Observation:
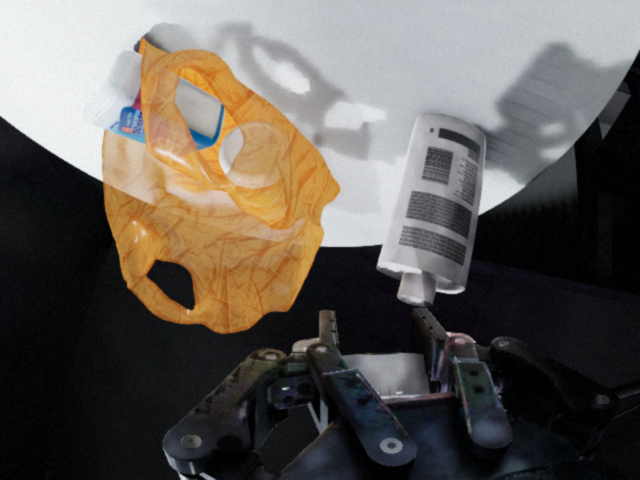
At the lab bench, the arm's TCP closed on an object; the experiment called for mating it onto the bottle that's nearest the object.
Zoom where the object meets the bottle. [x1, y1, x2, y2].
[310, 270, 480, 440]
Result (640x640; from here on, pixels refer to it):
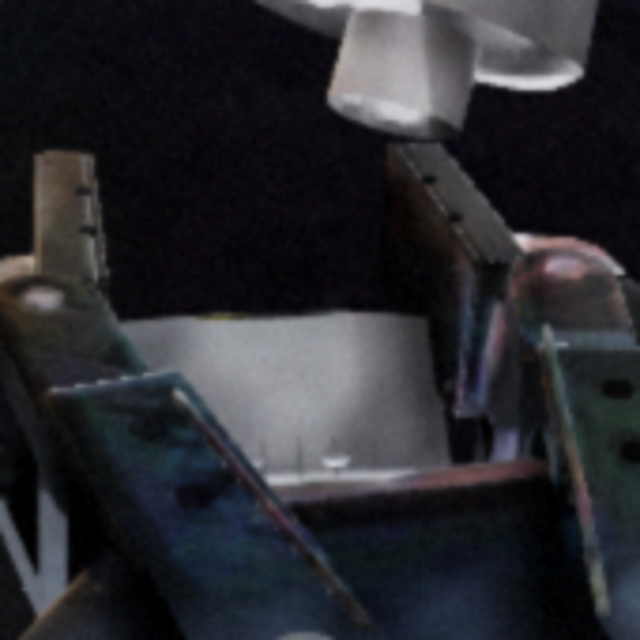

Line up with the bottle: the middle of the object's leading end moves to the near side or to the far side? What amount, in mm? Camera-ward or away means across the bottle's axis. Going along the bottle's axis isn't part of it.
Can't tell exactly from this view: somewhere between 12.0 mm to the near side and 2.0 mm to the near side. I'd look again from closer, or from another side.

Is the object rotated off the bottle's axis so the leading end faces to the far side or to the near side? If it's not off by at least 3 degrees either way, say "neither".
far side

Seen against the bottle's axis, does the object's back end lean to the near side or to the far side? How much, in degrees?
15 degrees to the near side

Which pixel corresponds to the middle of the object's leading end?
[253, 343]

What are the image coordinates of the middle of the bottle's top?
[393, 118]

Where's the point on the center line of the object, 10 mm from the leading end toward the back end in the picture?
[257, 419]

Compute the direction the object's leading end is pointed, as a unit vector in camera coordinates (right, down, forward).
[0.01, -0.80, 0.59]

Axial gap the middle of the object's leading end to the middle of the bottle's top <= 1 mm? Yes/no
no

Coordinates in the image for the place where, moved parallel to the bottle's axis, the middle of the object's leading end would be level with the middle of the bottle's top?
[326, 106]
